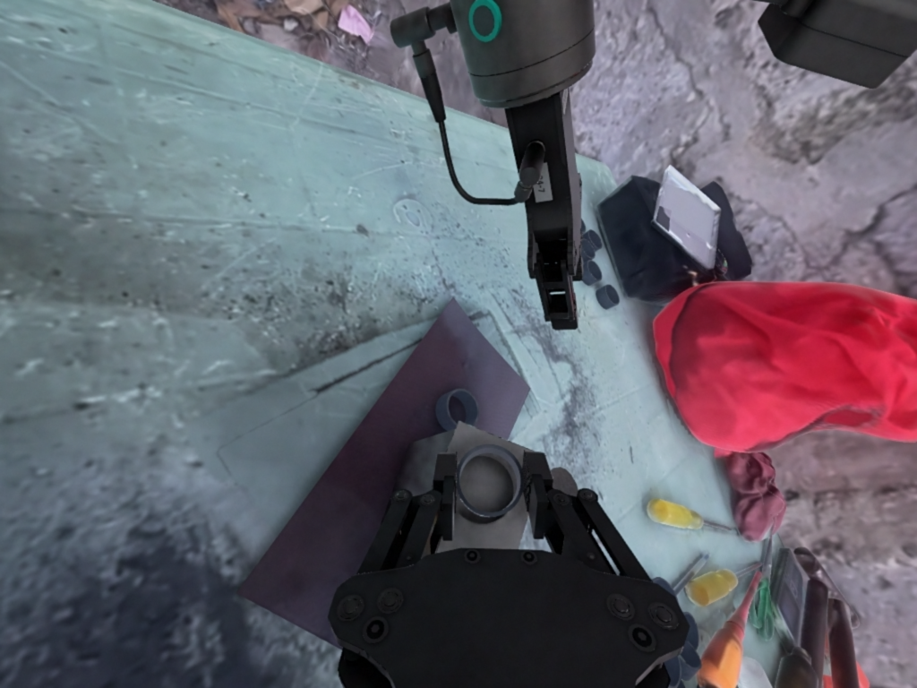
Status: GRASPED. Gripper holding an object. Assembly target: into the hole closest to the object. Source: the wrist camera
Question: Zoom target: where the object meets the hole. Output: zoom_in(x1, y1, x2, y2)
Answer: zoom_in(430, 410, 580, 560)
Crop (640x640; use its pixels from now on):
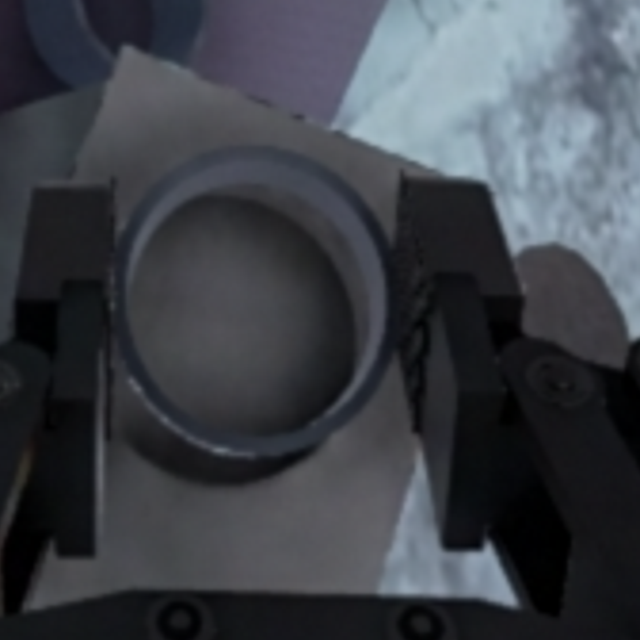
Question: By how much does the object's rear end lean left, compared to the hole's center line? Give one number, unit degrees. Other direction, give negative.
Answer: 0
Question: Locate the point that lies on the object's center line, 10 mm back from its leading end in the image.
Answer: (253, 298)
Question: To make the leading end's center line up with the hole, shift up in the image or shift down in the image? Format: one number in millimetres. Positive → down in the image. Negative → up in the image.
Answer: +1
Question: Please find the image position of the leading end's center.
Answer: (249, 307)
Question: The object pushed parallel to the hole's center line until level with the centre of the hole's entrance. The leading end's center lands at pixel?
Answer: (244, 316)
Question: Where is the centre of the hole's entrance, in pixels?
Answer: (222, 329)
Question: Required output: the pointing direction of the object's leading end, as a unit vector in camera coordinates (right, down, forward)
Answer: [0.03, 0.42, 0.91]
